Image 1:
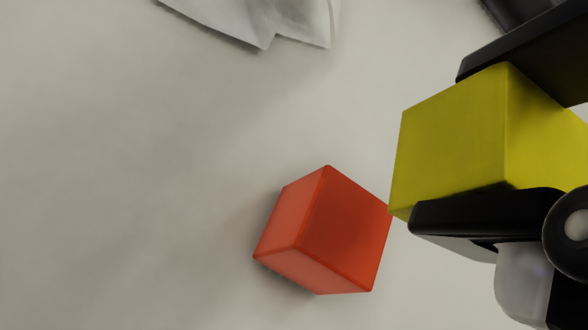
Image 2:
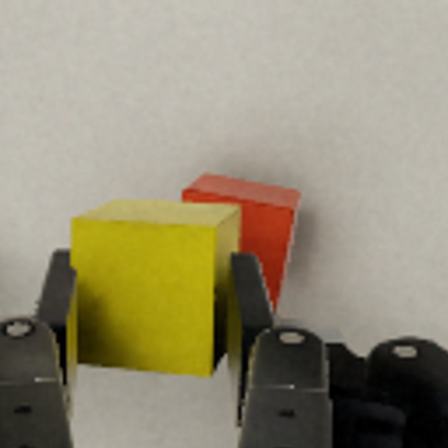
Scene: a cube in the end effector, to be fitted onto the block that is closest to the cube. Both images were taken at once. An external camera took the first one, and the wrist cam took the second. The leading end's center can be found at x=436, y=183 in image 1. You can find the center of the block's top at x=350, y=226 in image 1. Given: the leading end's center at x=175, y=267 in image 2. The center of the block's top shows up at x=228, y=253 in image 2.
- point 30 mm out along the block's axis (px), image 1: x=423, y=205
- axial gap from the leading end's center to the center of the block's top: 30.4 mm
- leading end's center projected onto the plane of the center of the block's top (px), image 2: x=200, y=239

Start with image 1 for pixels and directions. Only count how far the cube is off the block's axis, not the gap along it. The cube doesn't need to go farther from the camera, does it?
No, it doesn't.

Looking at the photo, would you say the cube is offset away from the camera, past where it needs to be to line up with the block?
Yes
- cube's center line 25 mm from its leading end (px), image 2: x=146, y=292

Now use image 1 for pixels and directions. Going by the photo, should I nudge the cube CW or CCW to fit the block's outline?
Nudge it 8° CW.

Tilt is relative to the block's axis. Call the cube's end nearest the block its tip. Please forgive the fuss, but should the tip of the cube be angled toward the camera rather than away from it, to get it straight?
No

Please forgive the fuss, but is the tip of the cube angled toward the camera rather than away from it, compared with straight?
Yes
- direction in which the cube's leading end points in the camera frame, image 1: [-0.53, 0.28, 0.80]
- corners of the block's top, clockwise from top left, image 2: x=181, y=187, x=294, y=209, x=274, y=317, x=165, y=294
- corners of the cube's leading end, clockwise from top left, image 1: x=401, y=110, x=477, y=160, x=472, y=258, x=385, y=212
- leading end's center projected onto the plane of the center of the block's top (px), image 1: x=362, y=208
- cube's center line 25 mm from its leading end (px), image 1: x=529, y=155

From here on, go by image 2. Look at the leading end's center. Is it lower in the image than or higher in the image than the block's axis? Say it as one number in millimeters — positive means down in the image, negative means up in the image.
-3.5

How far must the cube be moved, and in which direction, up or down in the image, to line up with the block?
3.5 mm down
